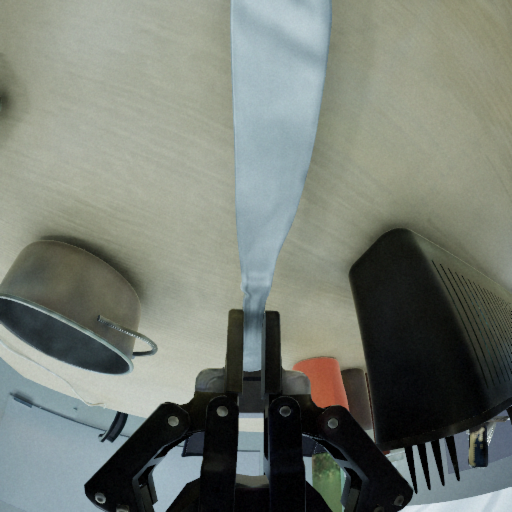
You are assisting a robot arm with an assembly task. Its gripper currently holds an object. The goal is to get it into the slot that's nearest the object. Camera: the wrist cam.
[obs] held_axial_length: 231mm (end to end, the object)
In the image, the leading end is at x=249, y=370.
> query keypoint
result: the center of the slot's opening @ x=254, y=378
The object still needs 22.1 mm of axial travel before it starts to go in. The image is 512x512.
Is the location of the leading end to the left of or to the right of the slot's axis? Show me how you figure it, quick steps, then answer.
Leading end at x=249, y=370, slot at x=254, y=378
Gap along the axis ≈ 22.1 mm
Pushed straight in, it lands at x=247, y=377
Its miss has a component of 6.4 px to the left
Scale that way ≈ 1.23 px/mm
Offset = 6.4 / 1.23 = 5.2 mm
=> Left

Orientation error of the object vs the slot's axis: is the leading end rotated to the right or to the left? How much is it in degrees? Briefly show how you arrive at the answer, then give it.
Leading end at x=249, y=370
50 mm back along its center line: x=251, y=344
If it were straight, that would be at x=254, y=344
The difference has a component of 2.8 px to the left
At about 1.76 px/mm, that's 2.8 / 1.76 = 1.6 mm
Its back end leans asin(1.6 / 50) = 2° that way, so its leading end points to the right
=> 2° right

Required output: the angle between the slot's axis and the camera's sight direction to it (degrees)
16

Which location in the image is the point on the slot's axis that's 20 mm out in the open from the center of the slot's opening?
x=256, y=372

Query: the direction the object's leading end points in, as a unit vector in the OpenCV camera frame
[-0.05, 0.67, 0.74]
